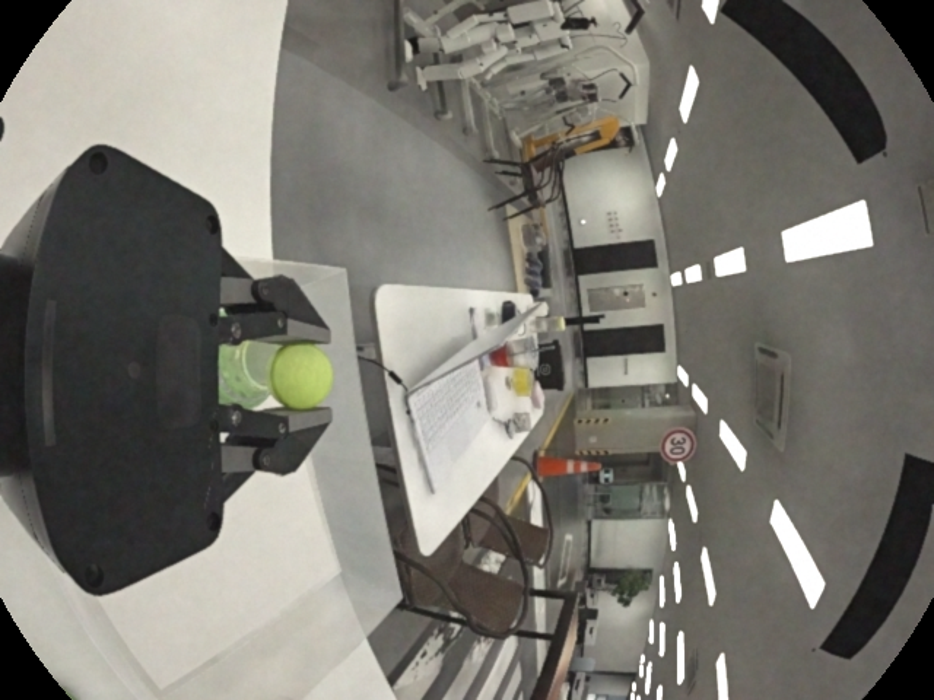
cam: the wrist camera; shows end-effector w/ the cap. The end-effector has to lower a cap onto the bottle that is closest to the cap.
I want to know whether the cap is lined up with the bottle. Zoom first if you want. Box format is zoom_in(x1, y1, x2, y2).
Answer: zoom_in(210, 260, 390, 440)
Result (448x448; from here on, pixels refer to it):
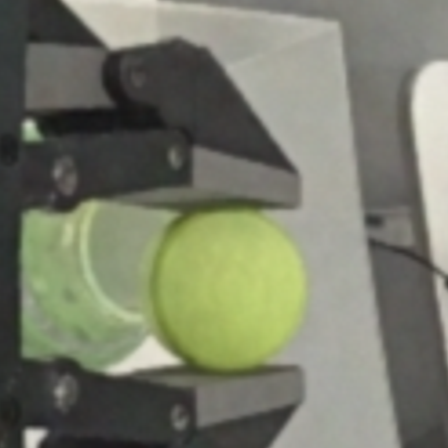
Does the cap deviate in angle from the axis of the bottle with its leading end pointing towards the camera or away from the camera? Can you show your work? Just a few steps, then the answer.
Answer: If it were straight, the cap would be seen about 39° from end-on
It's seen about 16° from end-on
Its back end leans 39 - 16 = 23° towards the camera, so its leading end points away from the camera
Final answer: Away
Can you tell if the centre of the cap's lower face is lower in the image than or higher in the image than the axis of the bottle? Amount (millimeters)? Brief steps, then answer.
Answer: Leading end at (213, 288), bottle at (171, 245)
Gap along the axis ≈ 8.6 mm
Pushed straight on, it lands at (186, 289)
Its miss has a component of 45.5 px down in the image
Scale that way ≈ 5.24 px/mm
Offset = 45.5 / 5.24 = 8.7 mm
Final answer: Lower, 8.7 mm
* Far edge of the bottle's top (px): (222, 242)
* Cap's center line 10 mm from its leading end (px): (228, 287)
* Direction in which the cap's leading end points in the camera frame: [-0.68, 0.07, 0.73]
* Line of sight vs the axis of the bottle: 37°
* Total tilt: 24°
